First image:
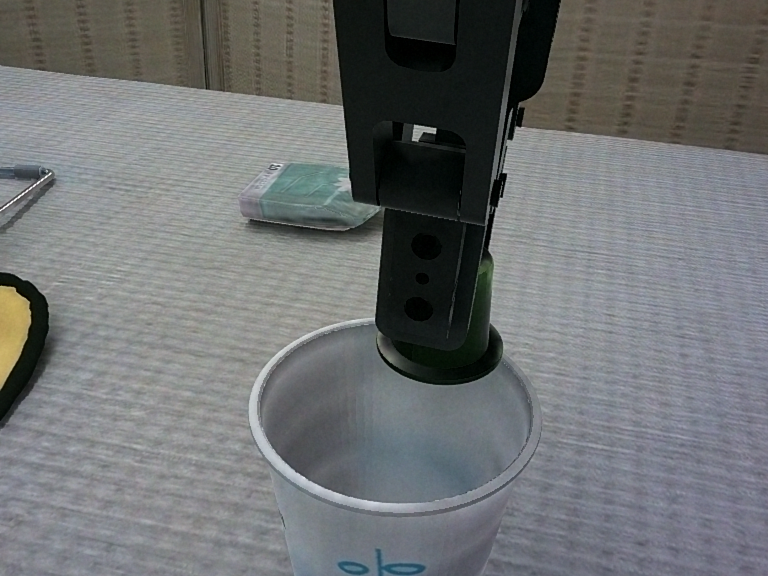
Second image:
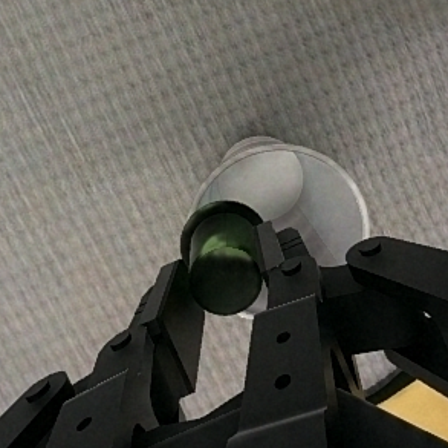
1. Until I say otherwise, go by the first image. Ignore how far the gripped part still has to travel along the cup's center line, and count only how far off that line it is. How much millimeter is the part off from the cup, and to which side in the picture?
11 mm to the right
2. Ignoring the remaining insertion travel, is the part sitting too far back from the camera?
Yes.
